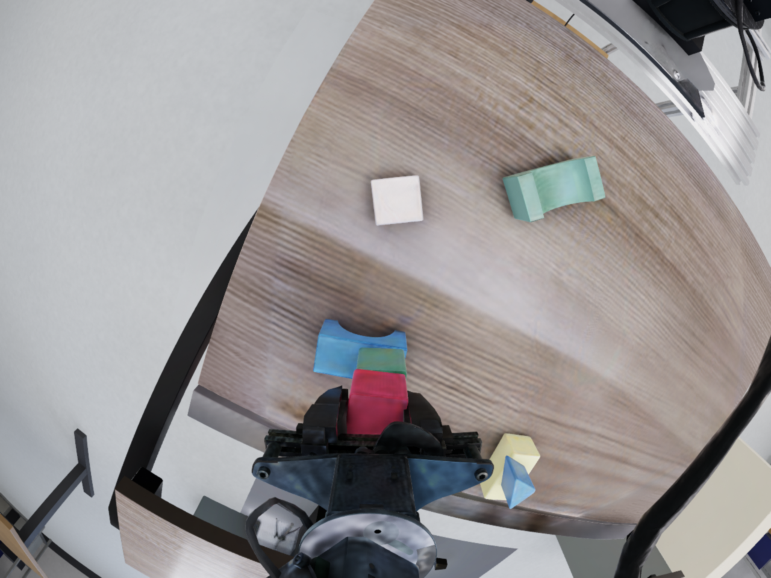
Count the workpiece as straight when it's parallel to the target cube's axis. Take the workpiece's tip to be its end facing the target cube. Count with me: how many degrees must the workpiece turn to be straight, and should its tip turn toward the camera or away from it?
3.6 degrees, toward the camera.

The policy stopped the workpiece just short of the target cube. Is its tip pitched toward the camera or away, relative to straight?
Its tip is pitched away from the camera.

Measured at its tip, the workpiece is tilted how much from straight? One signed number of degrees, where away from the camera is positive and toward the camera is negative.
+3.6°

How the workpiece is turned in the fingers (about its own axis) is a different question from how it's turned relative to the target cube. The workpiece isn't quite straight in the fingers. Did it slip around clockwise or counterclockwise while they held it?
It slipped around clockwise, 7.5 degrees.

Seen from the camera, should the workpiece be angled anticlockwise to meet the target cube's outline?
Yes

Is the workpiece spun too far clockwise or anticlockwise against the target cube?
clockwise

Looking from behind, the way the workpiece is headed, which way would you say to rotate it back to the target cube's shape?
Counterclockwise.

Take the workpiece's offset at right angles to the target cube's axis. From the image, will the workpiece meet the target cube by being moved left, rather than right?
No

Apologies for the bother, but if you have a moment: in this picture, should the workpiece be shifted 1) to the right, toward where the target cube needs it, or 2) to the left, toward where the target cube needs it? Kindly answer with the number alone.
1
